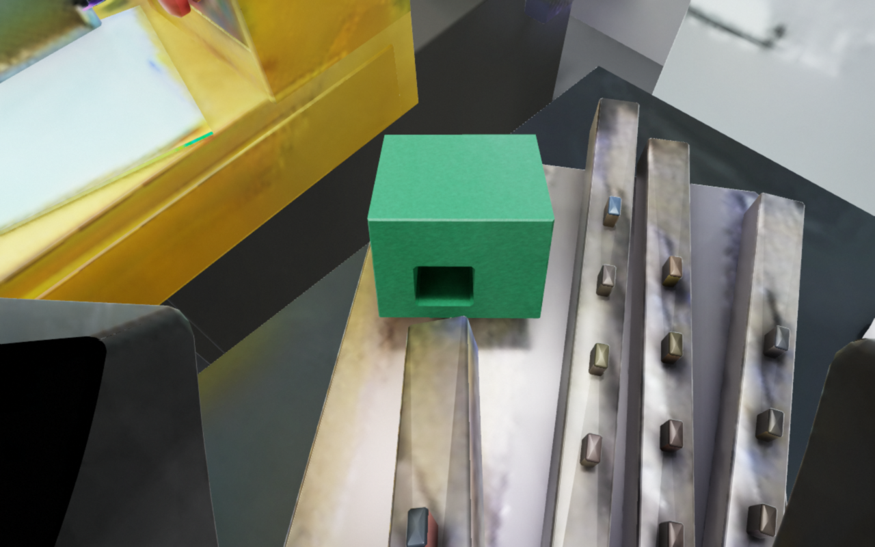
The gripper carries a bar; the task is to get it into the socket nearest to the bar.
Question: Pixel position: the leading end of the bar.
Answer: (443, 335)
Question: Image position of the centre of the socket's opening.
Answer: (444, 286)
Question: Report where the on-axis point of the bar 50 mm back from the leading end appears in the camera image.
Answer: (439, 496)
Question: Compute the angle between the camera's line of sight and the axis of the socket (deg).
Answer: 42°
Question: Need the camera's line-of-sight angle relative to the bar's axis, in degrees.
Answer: 48°
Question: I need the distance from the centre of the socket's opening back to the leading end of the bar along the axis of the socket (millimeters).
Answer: 17 mm
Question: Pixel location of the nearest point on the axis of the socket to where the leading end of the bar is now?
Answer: (443, 325)
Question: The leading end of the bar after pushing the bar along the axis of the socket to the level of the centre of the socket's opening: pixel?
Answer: (444, 296)
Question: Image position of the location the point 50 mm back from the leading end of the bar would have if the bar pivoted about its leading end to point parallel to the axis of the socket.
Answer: (439, 495)
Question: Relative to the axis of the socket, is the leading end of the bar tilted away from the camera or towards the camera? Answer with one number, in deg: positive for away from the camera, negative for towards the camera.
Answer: -1
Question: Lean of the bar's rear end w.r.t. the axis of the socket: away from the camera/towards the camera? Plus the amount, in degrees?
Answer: Away, 1°
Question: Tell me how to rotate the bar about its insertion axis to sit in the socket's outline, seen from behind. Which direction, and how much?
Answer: Clockwise, 15 degrees
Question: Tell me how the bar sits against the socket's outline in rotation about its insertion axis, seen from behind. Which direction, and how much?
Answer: Counterclockwise, 15 degrees
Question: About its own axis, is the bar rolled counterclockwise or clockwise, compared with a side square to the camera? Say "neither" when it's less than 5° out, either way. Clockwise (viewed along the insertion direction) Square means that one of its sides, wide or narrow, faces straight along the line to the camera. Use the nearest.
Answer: Counterclockwise
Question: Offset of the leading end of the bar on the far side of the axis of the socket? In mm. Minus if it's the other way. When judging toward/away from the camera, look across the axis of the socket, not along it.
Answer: 4
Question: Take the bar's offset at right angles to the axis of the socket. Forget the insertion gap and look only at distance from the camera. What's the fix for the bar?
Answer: Move it toward the camera.
